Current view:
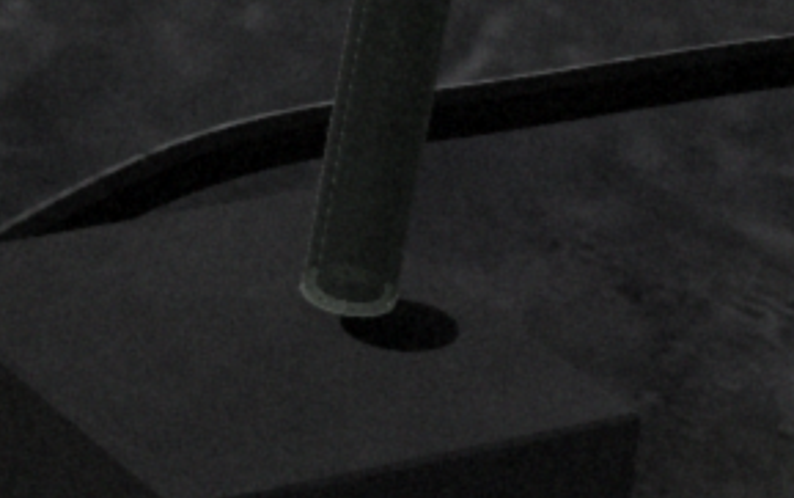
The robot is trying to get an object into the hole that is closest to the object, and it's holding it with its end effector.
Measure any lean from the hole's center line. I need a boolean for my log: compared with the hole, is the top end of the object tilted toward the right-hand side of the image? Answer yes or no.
yes

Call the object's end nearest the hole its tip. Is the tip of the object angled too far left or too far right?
Too far left

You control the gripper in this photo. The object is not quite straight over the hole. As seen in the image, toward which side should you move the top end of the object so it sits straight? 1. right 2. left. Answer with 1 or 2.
2

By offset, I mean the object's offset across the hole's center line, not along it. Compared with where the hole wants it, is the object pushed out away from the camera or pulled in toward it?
Pushed out

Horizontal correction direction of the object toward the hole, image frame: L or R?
R
